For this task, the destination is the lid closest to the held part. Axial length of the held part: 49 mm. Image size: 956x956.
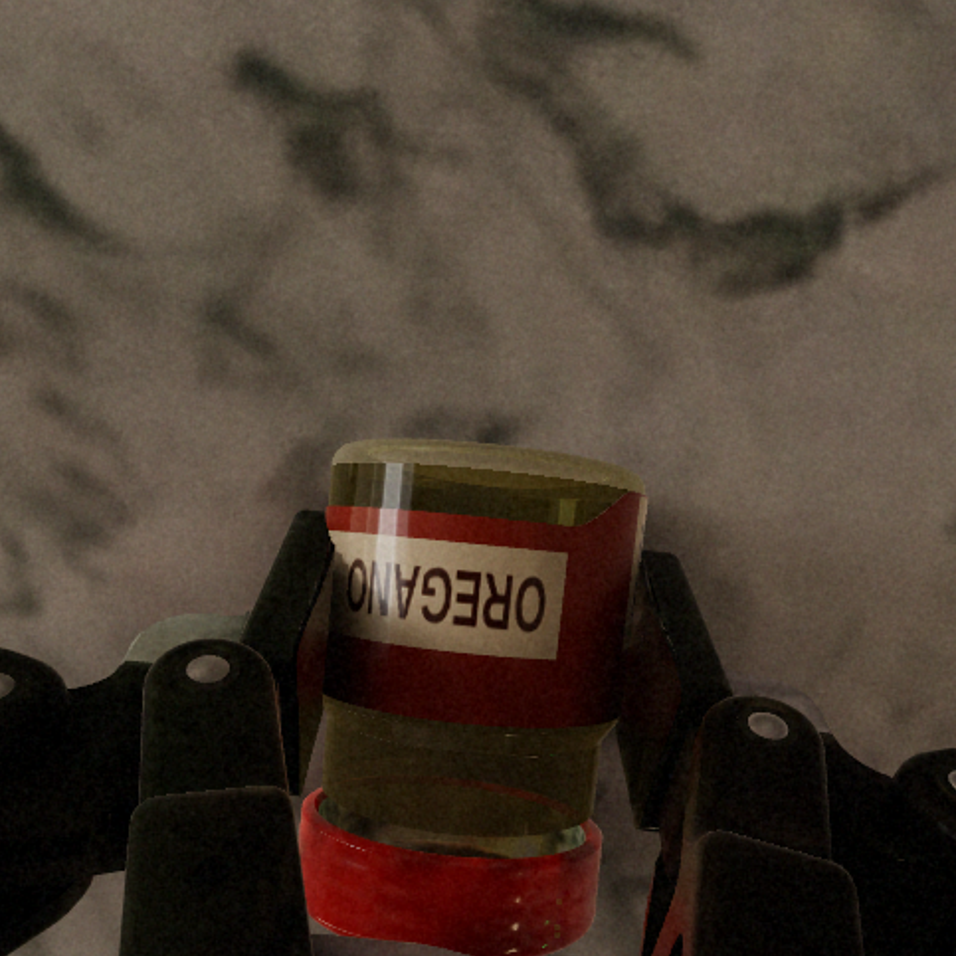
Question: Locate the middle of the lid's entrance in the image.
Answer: (453, 812)
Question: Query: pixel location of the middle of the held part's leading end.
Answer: (458, 792)
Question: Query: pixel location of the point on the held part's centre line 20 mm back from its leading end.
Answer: (470, 659)
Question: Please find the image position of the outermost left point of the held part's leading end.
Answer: (323, 779)
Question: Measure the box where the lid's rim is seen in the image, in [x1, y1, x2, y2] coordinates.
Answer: [312, 776, 591, 860]
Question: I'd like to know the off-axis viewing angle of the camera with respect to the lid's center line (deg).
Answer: 74°
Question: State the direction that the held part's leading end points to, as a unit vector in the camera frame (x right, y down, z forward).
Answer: [-0.09, 0.99, 0.13]
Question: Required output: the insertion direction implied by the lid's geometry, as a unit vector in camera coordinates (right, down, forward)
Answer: [-0.11, 0.99, 0.11]
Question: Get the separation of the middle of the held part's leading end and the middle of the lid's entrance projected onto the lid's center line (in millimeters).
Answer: 2.5 mm
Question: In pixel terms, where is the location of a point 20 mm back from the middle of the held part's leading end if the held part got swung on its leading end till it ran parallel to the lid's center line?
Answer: (472, 658)
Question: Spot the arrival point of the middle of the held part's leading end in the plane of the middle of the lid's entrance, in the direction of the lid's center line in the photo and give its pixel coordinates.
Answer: (456, 808)
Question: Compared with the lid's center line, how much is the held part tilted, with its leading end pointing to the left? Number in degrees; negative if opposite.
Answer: -1
